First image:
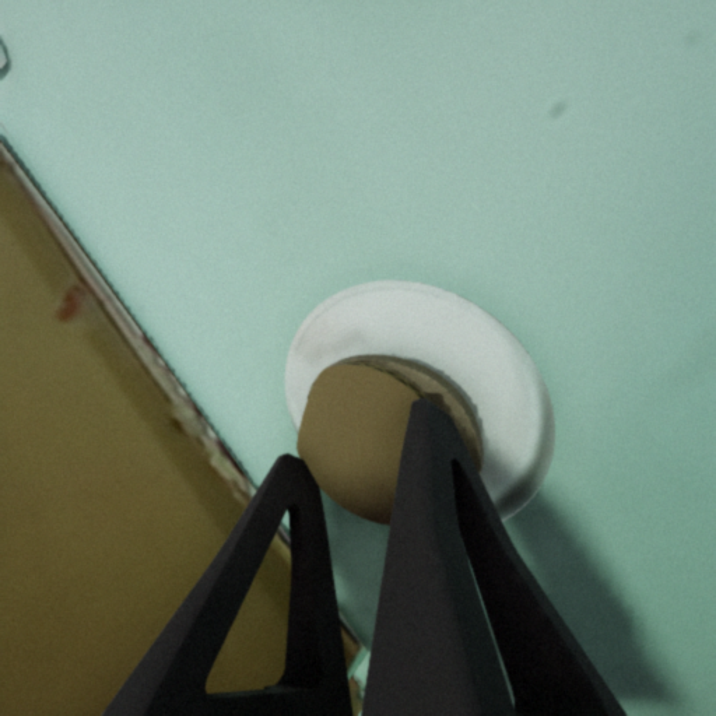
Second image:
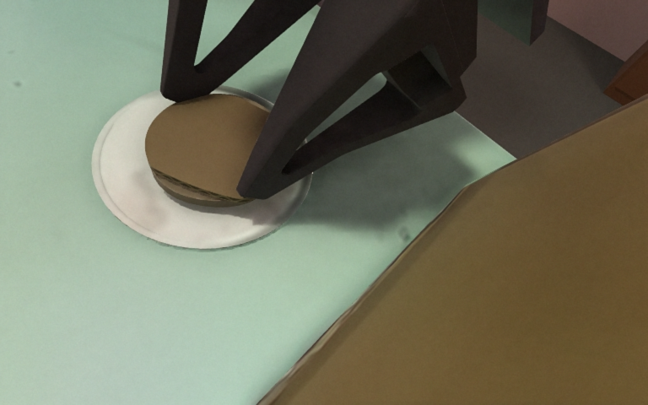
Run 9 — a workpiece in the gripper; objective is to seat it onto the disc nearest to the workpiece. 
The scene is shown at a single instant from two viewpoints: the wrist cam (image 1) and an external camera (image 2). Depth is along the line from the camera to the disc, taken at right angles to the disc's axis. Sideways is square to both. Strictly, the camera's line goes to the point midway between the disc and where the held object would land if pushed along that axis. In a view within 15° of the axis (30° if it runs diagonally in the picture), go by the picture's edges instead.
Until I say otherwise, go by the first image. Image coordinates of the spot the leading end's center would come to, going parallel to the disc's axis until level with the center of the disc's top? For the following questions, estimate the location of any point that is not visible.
(370, 442)
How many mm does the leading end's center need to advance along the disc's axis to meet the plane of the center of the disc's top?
2 mm
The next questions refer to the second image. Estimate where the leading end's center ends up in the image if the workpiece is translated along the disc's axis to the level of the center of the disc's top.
(222, 149)
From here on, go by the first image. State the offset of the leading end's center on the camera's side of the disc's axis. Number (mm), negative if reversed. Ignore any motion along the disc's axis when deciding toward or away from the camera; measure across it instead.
-3
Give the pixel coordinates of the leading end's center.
(368, 444)
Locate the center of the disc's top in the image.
(383, 442)
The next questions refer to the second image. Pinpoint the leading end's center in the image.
(221, 147)
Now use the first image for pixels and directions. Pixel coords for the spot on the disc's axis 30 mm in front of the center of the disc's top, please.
(331, 507)
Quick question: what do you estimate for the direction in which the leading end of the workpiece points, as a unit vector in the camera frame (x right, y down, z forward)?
[0.47, -0.34, 0.81]
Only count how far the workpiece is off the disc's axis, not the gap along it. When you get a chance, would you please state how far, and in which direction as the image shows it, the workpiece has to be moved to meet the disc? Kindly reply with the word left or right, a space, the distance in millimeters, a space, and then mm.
right 3 mm
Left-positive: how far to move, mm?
-3 mm
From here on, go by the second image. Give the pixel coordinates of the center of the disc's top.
(219, 141)
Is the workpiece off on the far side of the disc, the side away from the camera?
No
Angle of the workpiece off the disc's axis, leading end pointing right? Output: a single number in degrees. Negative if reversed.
-1
